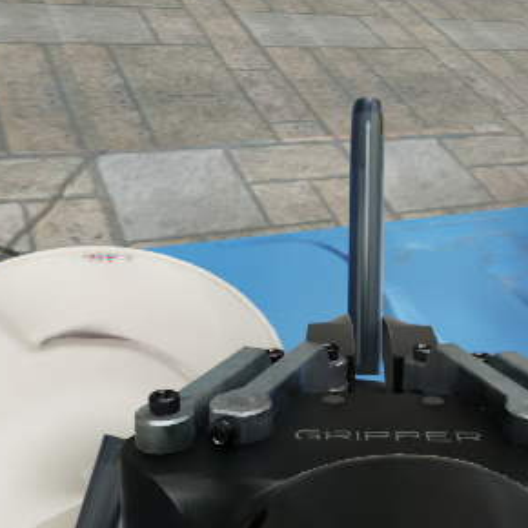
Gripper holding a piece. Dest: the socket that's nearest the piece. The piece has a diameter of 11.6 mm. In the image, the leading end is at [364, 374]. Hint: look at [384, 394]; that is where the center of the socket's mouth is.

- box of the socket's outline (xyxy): [364, 386, 404, 403]
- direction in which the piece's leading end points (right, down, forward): [-0.02, 0.99, -0.10]
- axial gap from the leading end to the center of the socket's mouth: 3.7 mm
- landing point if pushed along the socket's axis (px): [362, 384]
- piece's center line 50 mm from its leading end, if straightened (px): [387, 222]
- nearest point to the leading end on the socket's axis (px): [386, 383]
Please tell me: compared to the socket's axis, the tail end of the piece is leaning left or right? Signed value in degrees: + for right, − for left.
-8
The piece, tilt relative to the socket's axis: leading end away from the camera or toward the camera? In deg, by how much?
toward, 18 degrees
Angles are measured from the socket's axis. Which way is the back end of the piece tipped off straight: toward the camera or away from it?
The back end is tipped away from the camera.
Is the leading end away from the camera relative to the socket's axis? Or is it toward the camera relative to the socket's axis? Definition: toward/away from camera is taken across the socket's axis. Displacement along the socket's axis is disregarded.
away
